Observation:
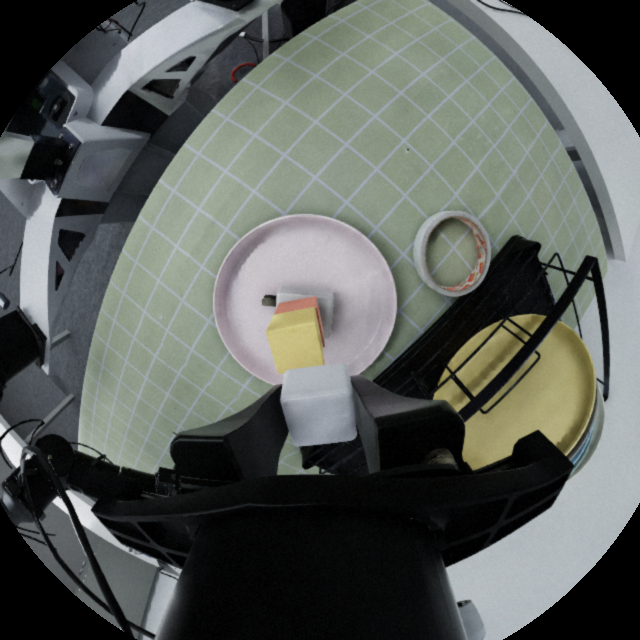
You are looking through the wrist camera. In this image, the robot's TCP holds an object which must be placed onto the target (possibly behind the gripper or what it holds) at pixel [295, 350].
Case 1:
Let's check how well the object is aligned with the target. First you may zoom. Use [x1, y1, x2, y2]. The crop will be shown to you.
[230, 280, 400, 450]
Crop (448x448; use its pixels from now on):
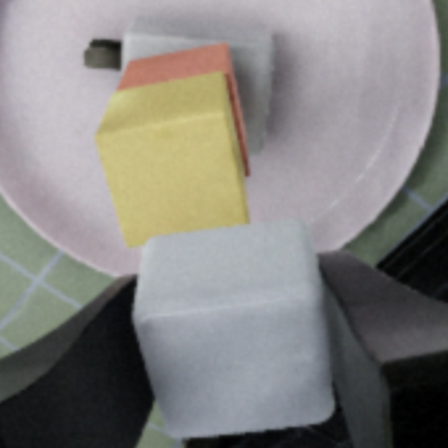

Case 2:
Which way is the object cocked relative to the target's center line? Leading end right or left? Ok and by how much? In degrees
0.1° right

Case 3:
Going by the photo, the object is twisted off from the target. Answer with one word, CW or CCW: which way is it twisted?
CW

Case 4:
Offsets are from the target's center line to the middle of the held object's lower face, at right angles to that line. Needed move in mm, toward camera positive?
5.5 mm

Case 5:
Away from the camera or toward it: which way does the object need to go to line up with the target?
toward

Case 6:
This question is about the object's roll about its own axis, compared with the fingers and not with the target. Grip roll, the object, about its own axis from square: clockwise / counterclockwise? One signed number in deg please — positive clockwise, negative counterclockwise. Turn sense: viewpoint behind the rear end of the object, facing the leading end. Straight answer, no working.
0.9

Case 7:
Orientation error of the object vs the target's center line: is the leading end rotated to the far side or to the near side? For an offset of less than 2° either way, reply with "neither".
neither

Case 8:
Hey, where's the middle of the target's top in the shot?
(173, 185)

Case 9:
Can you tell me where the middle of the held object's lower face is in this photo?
(235, 289)

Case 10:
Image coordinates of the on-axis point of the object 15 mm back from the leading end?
(237, 335)

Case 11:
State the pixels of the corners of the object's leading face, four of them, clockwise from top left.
(144, 232), (305, 212), (316, 338), (174, 355)

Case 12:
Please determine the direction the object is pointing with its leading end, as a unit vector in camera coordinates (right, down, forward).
[-0.03, -0.36, 0.93]

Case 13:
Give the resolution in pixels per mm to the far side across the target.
3.5

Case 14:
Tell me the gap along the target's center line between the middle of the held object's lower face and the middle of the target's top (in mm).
36.9

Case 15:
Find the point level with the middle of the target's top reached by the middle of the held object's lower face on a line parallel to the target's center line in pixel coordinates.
(231, 206)

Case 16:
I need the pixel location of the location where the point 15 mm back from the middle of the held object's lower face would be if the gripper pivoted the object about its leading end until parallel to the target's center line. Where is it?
(237, 334)
